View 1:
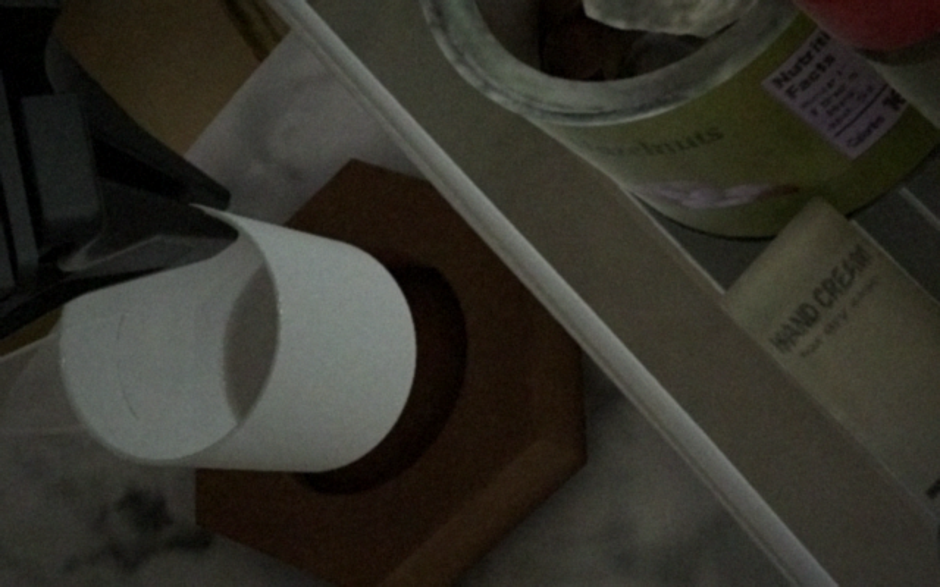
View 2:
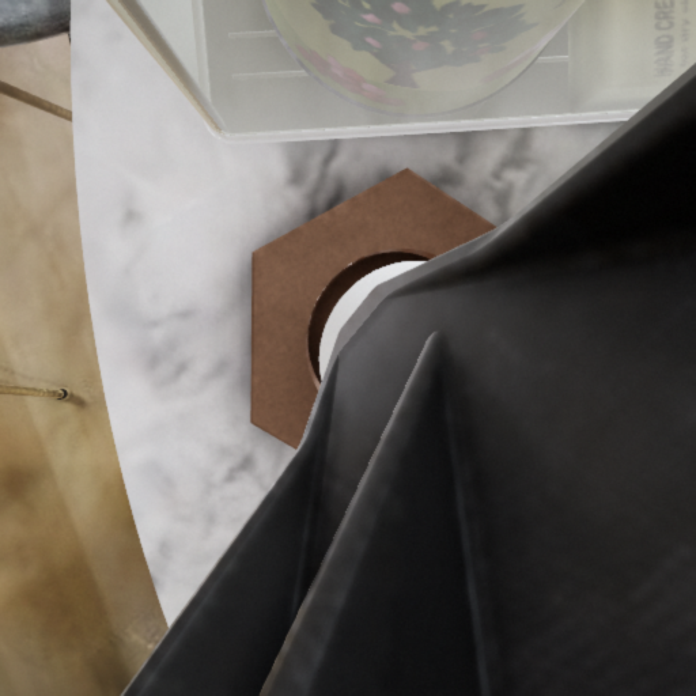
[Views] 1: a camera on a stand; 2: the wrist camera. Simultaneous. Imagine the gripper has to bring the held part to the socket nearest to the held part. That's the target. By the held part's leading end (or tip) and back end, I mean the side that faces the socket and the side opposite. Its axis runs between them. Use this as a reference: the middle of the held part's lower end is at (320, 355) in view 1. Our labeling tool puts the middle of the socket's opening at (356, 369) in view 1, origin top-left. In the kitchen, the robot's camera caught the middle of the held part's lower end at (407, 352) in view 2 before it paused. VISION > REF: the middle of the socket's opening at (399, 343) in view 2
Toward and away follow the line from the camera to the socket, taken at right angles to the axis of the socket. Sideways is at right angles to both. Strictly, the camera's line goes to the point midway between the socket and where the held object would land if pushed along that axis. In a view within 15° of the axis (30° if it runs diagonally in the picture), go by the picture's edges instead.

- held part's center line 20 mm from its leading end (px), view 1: (259, 348)
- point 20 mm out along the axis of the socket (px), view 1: (296, 338)
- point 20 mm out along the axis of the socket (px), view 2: (412, 353)
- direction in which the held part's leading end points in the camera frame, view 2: [-0.23, -0.23, 0.94]
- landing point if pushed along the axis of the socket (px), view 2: (400, 346)
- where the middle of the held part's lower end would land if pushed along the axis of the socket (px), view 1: (354, 373)
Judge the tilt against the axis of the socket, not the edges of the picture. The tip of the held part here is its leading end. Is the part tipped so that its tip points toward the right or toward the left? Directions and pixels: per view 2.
Its tip points toward the left.
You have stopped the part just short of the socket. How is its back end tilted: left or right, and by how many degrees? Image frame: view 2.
Right, 11.6°
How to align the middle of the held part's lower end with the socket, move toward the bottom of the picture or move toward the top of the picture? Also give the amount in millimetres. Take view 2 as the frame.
up, 0.8 mm
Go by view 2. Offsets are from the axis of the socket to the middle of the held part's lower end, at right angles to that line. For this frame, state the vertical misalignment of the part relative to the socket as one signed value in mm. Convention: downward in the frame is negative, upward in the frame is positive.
-0.8 mm
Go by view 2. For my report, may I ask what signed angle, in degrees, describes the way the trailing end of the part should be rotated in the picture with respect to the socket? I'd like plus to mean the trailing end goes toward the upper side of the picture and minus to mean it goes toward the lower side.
+6.8°
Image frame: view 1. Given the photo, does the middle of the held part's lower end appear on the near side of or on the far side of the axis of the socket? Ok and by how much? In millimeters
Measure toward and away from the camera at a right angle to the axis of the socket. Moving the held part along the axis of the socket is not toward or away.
0.0 mm
